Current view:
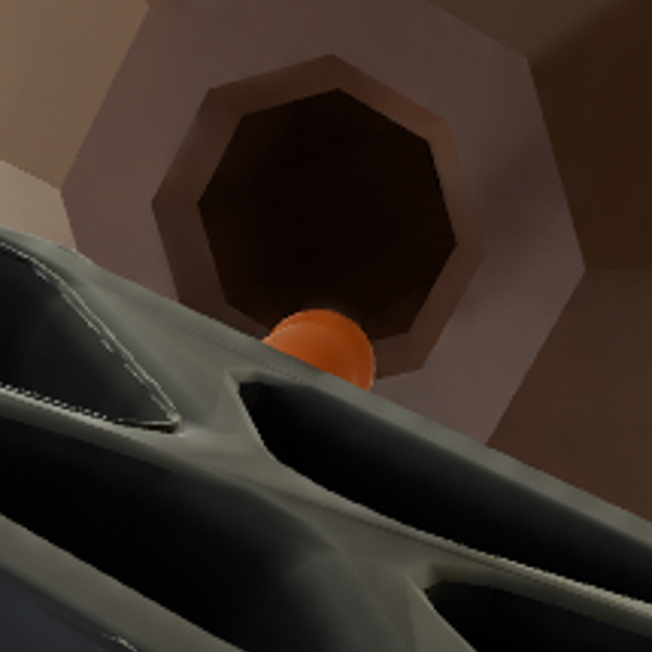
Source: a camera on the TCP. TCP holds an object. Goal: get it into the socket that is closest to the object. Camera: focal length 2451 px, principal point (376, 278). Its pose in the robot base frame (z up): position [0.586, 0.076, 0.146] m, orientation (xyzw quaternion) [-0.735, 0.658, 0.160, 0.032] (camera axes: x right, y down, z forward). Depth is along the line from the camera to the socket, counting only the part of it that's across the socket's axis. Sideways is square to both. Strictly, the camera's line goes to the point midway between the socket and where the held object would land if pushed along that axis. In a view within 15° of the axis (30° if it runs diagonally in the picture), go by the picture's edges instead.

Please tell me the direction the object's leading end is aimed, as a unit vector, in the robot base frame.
[0.00, 0.00, -1.00]
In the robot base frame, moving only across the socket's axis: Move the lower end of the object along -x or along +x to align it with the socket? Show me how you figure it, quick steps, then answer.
Move toward the bottom of the picture ≈ -5.1 mm, along [-0.81, -0.58, 0.00]
Move to the far side ≈ -0.2 mm, along [-0.58, 0.81, 0.00]
x: -5.1 × -0.81 + -0.2 × -0.58 = 4.2 mm
Answer: +x
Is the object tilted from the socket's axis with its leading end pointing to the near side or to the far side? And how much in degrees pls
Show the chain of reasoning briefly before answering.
Leading end at (334, 355)
10 mm back along its center line: (255, 405)
If it were straight, that would be at (255, 406)
The difference has a component of 0.1 px to the near side
At about 24.83 px/mm, that's 0.1 / 24.83 = 0.0 mm
Its tail end leans asin(0.0 / 10) = 0° that way
Answer: 0 deg
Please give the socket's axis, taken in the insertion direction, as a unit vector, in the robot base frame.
[0.00, 0.00, -1.00]
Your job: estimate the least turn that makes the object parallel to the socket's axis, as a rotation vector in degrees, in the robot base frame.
[0, 0, 0]
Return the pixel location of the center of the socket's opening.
(315, 228)
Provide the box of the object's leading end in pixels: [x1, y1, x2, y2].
[285, 304, 384, 406]
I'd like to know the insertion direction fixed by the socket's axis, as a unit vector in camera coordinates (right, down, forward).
[0.28, -0.16, 0.95]
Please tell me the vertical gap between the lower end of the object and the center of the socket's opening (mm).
5.0 mm
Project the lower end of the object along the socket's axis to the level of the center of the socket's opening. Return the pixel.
(368, 333)
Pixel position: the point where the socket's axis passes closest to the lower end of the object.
(278, 245)
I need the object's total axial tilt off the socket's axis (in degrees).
0 deg
